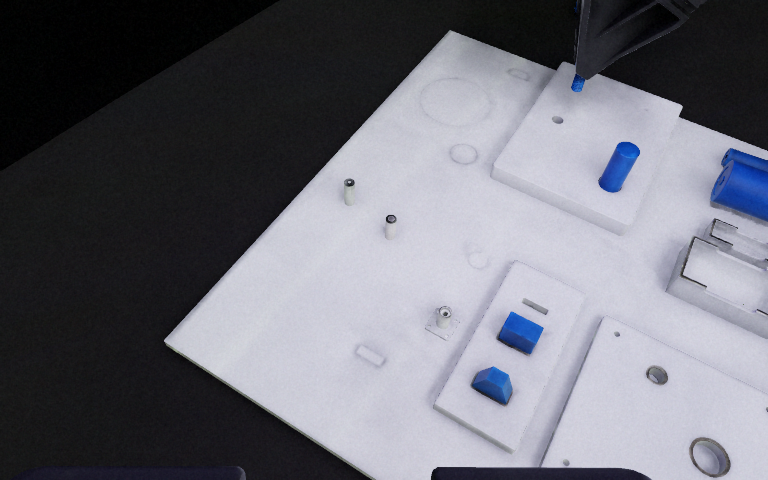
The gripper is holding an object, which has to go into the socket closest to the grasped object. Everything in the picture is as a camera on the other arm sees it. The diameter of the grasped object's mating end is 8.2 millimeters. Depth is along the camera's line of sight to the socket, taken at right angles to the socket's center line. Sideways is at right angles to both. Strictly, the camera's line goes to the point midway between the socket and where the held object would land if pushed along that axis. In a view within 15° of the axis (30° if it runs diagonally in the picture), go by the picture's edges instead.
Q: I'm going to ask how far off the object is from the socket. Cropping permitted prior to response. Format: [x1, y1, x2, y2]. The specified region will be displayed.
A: [520, 50, 620, 150]
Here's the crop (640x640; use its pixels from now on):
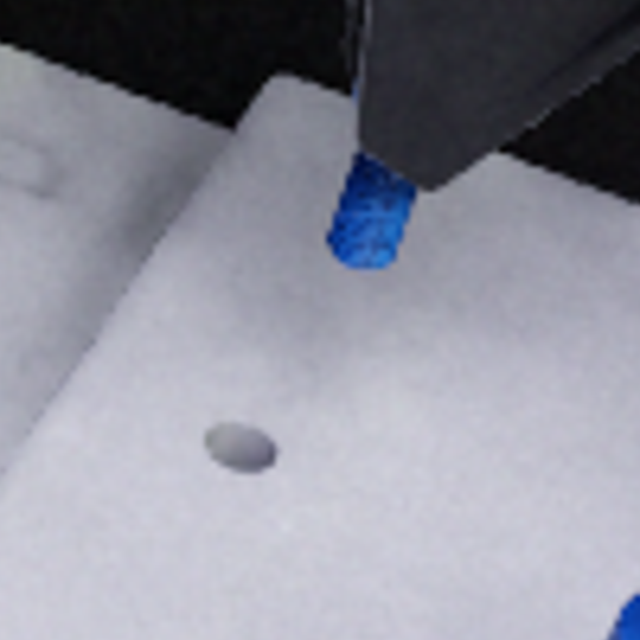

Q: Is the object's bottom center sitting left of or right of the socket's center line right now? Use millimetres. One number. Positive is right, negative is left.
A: +5.0

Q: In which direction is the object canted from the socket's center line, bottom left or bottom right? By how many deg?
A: Right, 2°

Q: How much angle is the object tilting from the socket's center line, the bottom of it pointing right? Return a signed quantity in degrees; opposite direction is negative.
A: +2
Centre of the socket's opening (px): (241, 445)
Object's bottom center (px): (360, 250)
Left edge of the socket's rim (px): (205, 434)
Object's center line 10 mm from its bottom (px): (383, 180)
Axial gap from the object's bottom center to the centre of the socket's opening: 31.7 mm
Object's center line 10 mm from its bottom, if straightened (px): (387, 181)
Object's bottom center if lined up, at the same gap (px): (317, 243)
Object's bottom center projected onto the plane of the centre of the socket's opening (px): (282, 452)
